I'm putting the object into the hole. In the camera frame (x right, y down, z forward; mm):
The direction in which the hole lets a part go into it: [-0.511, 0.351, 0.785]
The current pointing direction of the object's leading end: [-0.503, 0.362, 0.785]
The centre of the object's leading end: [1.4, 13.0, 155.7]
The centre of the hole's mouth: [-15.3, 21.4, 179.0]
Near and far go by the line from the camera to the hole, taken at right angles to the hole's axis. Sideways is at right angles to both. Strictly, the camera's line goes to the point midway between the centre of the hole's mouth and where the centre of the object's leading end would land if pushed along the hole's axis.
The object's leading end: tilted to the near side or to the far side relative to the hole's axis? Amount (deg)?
0 degrees

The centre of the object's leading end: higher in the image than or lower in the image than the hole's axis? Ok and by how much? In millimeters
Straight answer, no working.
Lower, 2.5 mm

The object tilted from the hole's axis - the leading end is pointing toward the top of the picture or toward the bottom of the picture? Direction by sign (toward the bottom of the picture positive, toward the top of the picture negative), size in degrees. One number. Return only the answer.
+1

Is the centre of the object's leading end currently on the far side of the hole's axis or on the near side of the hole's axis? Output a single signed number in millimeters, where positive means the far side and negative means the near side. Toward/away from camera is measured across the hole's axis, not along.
+0.4
